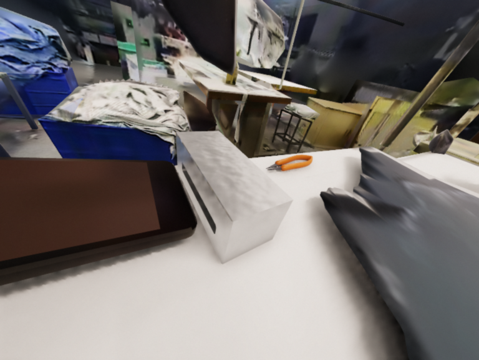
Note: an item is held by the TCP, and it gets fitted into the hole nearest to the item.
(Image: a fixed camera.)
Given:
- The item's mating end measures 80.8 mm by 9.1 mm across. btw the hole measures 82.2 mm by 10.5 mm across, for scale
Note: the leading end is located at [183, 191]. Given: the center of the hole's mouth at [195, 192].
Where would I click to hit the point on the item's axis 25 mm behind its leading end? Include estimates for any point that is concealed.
[146, 194]
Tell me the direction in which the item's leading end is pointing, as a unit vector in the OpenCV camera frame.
[0.82, -0.04, 0.58]
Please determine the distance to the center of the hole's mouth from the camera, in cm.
13.8 cm
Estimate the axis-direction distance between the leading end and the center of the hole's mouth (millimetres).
9.8
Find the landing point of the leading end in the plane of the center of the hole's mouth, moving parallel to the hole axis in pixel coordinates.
[195, 188]
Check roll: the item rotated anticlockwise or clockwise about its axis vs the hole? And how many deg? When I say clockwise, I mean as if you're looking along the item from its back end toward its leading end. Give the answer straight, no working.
0°
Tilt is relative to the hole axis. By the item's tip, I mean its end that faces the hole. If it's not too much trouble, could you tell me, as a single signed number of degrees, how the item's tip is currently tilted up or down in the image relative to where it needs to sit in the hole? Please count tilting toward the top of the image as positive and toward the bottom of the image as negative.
-7°
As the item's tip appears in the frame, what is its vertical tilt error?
Tip tilted down
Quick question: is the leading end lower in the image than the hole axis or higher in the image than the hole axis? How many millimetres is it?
2.9 mm higher
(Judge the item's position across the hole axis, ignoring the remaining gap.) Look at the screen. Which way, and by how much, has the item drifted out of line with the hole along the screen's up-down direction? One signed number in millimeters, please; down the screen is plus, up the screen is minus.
-2.9 mm
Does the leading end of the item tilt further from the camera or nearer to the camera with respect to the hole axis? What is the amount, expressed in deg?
5° further
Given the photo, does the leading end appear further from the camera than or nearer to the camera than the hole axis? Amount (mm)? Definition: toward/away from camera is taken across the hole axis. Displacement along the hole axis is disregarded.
Can't tell exactly from this view: somewhere between 12.0 mm nearer and 2.0 mm further. A closer look or another angle would help.
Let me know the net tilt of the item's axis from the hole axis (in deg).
9
